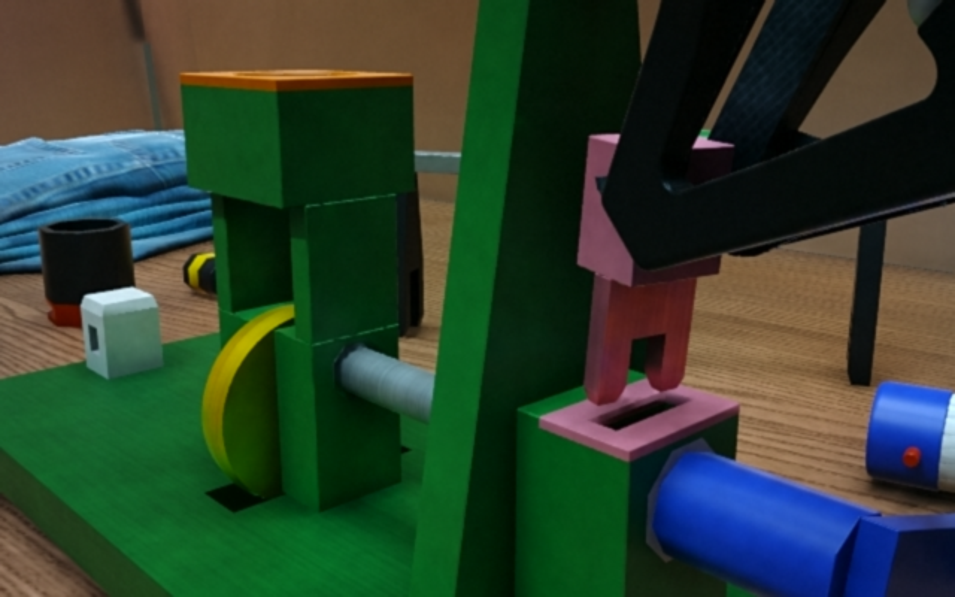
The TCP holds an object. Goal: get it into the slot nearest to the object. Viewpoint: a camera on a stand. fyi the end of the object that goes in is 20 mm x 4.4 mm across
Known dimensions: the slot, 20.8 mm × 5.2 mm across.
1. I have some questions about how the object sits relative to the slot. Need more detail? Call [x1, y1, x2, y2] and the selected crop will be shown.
[490, 180, 750, 440]
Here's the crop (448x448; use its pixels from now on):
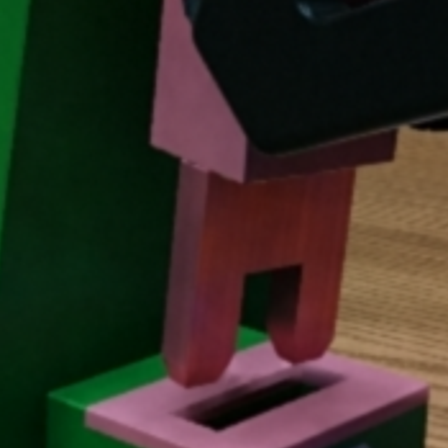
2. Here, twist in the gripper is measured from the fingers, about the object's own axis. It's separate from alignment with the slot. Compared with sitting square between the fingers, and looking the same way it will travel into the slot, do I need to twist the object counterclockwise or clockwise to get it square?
counterclockwise
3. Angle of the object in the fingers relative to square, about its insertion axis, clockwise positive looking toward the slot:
+8°
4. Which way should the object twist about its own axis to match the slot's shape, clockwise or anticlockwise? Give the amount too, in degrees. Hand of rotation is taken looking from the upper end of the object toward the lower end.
10° anticlockwise
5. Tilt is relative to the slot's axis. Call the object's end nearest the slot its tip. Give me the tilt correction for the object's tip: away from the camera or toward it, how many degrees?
Toward the camera, 3°
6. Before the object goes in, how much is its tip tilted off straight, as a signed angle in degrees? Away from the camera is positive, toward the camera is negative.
+3°
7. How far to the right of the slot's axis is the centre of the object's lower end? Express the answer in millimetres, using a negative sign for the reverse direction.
-2
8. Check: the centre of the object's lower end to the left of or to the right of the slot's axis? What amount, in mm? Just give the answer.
2 mm left
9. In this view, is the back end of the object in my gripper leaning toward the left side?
No
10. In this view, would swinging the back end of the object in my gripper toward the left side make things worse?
No
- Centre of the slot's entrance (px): x=262, y=395
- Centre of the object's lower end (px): x=247, y=369
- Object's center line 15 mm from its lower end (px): x=263, y=231
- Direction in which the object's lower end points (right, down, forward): [-0.06, 0.95, 0.31]
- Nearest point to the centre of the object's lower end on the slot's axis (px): x=263, y=365
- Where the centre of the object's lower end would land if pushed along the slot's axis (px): x=245, y=399
